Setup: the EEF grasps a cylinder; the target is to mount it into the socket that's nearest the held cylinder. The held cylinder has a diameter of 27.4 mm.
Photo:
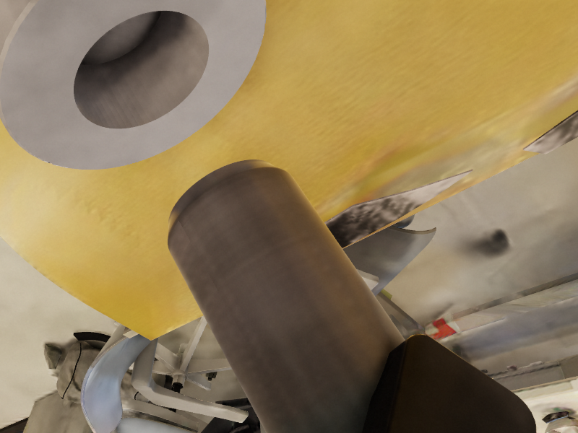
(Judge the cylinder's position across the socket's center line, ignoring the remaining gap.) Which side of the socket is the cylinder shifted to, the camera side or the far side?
The camera side, 2.2 mm.

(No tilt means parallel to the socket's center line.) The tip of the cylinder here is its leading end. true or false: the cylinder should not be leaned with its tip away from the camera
true

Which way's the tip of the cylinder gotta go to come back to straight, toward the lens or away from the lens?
Toward

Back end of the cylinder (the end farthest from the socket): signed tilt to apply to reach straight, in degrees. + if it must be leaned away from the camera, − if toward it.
5.4°
